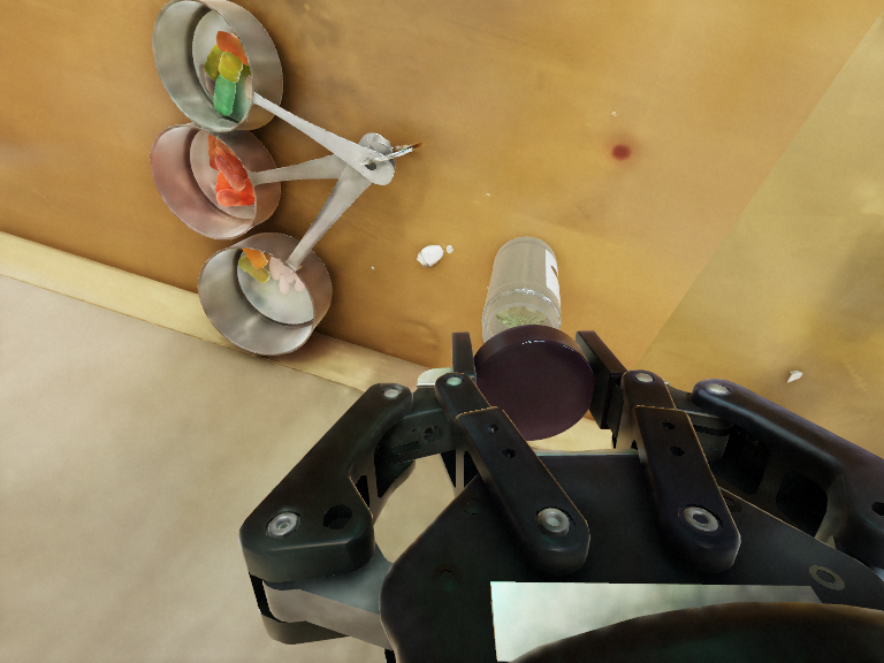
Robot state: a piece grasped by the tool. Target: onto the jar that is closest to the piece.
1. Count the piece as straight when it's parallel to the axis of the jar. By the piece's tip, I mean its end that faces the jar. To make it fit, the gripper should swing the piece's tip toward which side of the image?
Right
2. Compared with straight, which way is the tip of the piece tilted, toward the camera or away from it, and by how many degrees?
Away from the camera, 5°
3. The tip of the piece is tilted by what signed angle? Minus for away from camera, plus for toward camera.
-5°
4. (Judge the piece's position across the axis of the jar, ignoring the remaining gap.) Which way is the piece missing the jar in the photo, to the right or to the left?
It's missing it to the right.
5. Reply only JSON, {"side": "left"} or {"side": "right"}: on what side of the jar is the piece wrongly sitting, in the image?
{"side": "right"}
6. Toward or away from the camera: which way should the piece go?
Away from the camera
